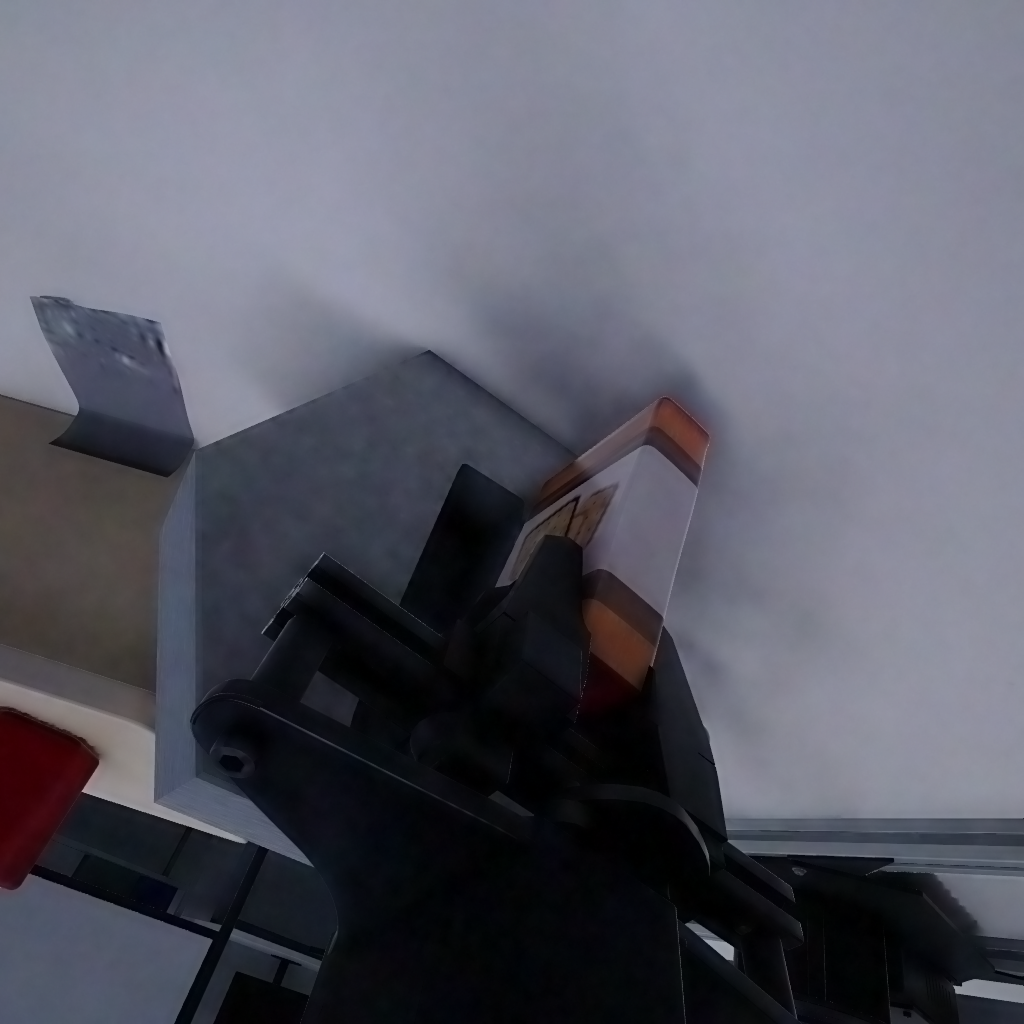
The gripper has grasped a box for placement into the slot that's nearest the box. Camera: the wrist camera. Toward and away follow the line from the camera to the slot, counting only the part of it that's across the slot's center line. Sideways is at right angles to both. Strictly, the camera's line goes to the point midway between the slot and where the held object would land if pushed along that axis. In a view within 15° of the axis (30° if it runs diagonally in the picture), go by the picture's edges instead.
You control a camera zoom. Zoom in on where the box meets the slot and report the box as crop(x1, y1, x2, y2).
crop(310, 270, 840, 800)
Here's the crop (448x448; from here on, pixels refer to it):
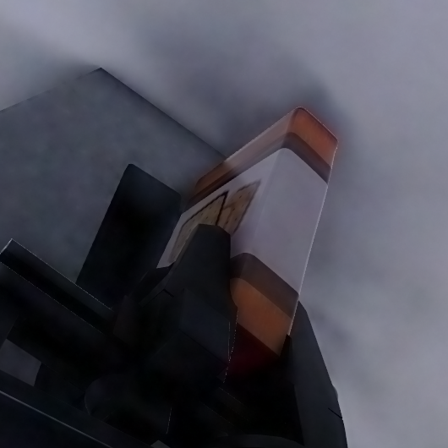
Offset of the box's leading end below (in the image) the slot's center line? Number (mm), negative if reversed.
9.0
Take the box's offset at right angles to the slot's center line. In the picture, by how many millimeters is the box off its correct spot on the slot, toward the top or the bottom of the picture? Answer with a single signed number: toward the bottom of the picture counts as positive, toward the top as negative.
+9.0 mm
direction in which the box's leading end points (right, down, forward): [-0.55, 0.41, 0.73]
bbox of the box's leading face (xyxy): [106, 180, 232, 401]
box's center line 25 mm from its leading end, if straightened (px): (230, 247)
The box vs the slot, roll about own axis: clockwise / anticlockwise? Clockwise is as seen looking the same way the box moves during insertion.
clockwise
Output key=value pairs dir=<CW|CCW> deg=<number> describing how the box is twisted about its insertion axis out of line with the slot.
dir=CW deg=6
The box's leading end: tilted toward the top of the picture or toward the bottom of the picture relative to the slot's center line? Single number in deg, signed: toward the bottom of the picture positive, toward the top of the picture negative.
0
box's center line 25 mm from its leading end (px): (230, 248)
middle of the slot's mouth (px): (119, 277)
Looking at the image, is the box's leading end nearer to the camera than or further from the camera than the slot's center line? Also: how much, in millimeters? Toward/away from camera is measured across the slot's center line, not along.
18.6 mm further
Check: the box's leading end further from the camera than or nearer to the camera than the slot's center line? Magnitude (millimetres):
18.6 mm further
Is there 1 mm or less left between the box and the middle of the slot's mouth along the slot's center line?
yes
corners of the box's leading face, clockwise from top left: (196, 180), (232, 209), (156, 401), (106, 367)
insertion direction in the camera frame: [-0.55, 0.41, 0.72]
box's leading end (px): (178, 276)
